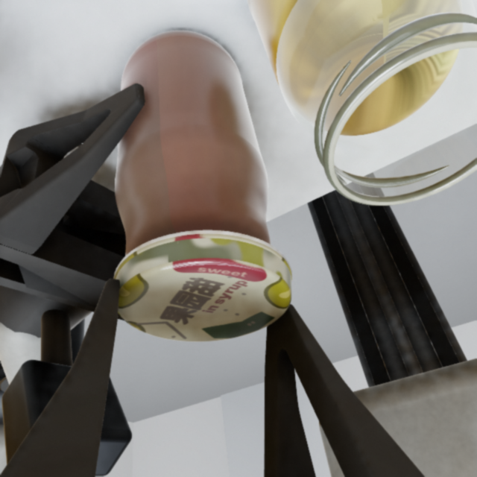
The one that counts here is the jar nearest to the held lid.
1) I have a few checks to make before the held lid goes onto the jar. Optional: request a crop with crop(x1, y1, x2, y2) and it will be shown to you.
crop(120, 130, 410, 420)
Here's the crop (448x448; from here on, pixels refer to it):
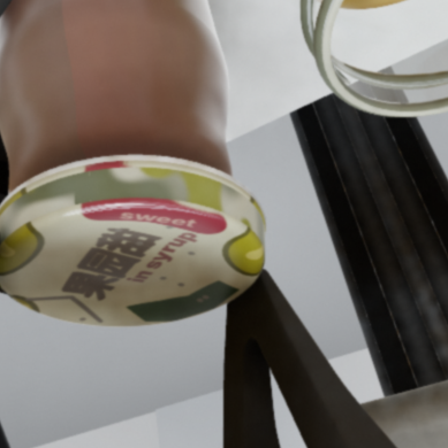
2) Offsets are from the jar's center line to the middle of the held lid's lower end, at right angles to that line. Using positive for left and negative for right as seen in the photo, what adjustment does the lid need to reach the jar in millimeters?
+0.7 mm
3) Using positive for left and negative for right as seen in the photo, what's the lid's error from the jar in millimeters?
-0.7 mm
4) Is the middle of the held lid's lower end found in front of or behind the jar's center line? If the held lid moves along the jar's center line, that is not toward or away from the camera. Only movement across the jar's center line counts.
in front
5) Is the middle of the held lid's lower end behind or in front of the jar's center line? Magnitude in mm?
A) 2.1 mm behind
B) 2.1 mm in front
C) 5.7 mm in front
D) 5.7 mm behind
C
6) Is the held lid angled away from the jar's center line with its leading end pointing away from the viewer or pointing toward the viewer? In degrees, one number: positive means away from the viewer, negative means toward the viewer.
-1
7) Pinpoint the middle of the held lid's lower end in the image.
(130, 235)
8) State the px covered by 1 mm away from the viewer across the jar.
2.4
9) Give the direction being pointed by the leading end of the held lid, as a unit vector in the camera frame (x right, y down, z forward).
[-0.07, -0.80, 0.60]
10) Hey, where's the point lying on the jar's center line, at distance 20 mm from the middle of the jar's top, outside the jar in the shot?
(133, 287)
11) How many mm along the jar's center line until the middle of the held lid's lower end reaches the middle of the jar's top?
10.3 mm
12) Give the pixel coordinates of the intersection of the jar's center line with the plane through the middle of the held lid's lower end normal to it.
(129, 248)
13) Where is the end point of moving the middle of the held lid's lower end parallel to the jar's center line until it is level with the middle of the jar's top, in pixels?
(126, 197)
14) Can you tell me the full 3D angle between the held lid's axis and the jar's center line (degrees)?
4 deg
